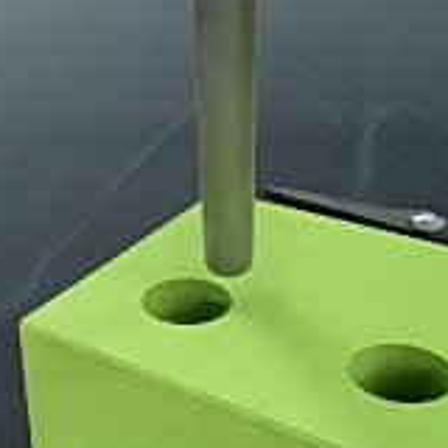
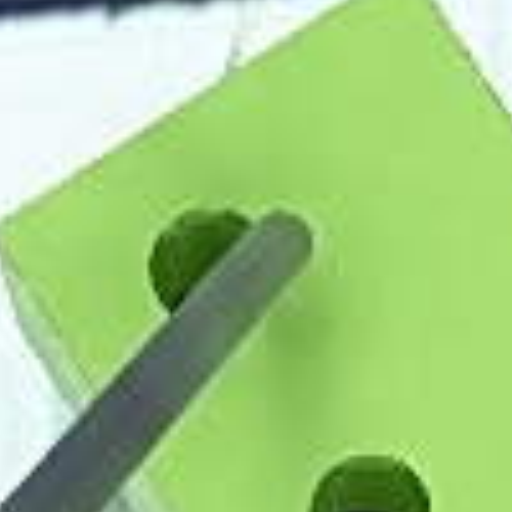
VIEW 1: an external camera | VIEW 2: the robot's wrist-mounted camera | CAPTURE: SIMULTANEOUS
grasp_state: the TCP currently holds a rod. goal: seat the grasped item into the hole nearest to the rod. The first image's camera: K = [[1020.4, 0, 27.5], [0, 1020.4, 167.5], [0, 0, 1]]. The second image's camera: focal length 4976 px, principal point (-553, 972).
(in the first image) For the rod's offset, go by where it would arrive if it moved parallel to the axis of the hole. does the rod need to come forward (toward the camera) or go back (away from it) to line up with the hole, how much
forward, 3 mm
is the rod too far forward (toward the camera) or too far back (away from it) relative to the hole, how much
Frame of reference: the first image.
too far back, 3 mm
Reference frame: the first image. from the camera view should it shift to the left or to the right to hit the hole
to the left
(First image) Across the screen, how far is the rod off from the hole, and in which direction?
4 mm to the right
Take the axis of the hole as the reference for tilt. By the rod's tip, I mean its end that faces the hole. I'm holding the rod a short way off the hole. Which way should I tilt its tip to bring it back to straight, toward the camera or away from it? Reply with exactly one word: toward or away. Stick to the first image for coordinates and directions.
toward
